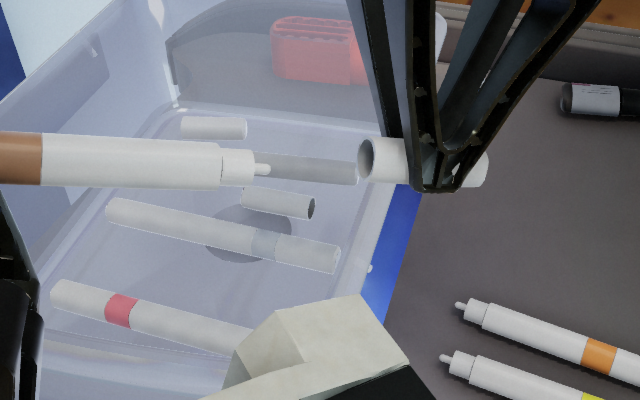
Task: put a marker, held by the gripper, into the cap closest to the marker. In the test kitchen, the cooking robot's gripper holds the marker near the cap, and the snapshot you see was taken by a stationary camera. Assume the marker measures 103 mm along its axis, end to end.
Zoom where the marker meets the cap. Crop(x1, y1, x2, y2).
crop(130, 30, 420, 320)
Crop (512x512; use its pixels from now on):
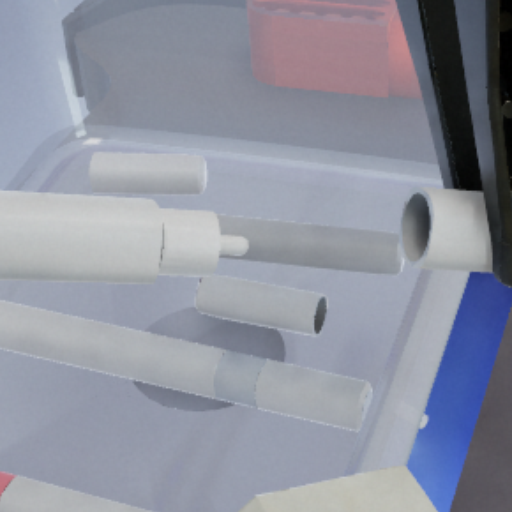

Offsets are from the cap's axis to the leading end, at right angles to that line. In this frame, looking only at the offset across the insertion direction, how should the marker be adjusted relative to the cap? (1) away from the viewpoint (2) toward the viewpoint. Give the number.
2

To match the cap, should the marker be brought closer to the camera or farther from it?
Closer

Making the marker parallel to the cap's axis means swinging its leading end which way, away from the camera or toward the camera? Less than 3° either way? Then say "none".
none

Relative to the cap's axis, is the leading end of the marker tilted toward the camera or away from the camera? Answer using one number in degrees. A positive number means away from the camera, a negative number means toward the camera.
+2
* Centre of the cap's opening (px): (415, 227)
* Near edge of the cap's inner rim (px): (430, 228)
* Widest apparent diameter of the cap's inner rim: 69 px
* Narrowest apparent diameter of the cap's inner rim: 28 px
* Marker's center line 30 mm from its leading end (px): (57, 237)
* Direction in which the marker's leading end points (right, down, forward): [0.93, 0.03, 0.38]
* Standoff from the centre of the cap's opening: 26 mm
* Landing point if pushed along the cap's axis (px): (397, 255)
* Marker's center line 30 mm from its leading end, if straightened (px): (57, 234)
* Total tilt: 2°
